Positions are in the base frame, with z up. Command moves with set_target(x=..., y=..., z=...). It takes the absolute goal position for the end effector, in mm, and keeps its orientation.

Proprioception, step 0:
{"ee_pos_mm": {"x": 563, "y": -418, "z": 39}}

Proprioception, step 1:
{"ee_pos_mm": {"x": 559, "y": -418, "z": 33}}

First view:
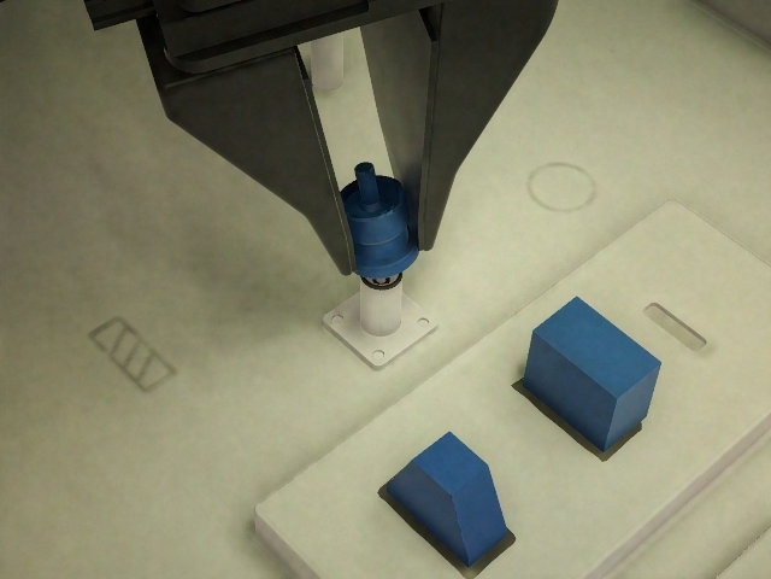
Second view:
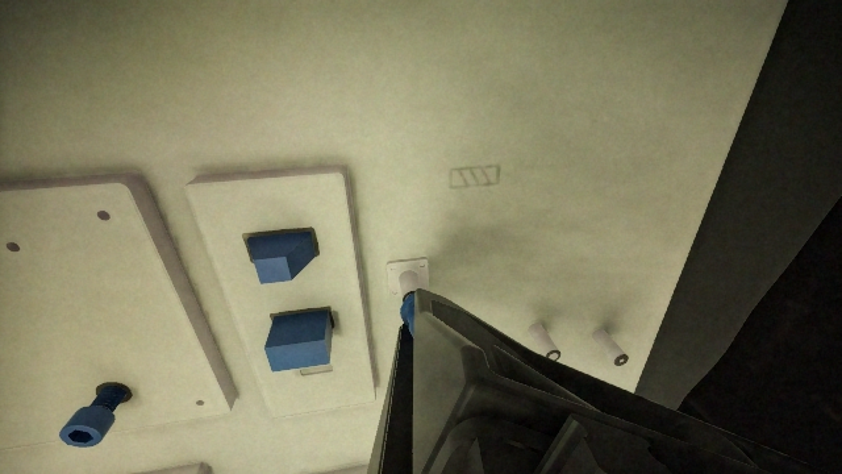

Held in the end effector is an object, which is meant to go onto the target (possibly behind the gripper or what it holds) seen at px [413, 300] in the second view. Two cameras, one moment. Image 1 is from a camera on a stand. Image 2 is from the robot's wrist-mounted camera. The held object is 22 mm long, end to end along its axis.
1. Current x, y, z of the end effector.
{"x": 559, "y": -418, "z": 33}

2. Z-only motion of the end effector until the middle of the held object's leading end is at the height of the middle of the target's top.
set_target(x=559, y=-418, z=30)
